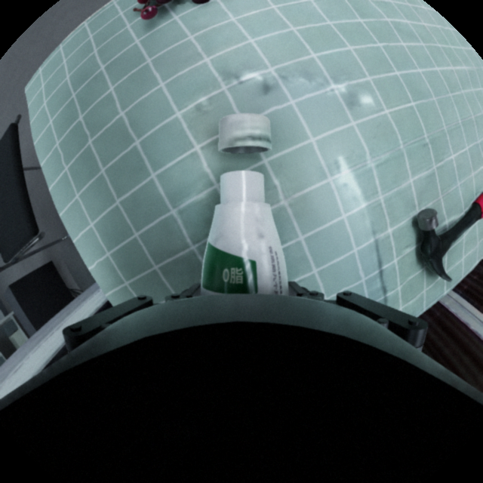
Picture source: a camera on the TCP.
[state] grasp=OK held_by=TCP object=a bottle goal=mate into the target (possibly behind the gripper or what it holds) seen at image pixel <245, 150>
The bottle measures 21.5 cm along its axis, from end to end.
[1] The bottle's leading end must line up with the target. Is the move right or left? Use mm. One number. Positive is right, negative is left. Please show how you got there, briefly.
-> Leading end at (242, 176), target at (245, 150)
Gap along the axis ≈ 19.5 mm
Pushed straight in, it lands at (241, 149)
Its miss has a component of 3.7 px left
Scale that way ≈ 1.43 px/mm
Offset = 3.7 / 1.43 = 2.6 mm
Final answer: 2.6

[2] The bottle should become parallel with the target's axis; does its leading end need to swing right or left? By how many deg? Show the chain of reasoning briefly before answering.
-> Leading end at (242, 176)
50 mm back along its center line: (243, 248)
If it were straight, that would be at (243, 245)
The difference has a component of 0.3 px right
At about 1.41 px/mm, that's 0.3 / 1.41 = 0.2 mm
Its tail end leans asin(0.2 / 50) = 0° that way
Final answer: 0°

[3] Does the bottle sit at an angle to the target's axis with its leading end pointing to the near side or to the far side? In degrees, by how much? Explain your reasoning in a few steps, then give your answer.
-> If it were straight, the bottle would be seen about 89° from end-on
It's seen about 75° from end-on
Its tail end leans 89 - 75 = 14° to the near side, so its leading end points to the far side
Final answer: 14° to the far side
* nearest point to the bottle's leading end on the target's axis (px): (245, 176)
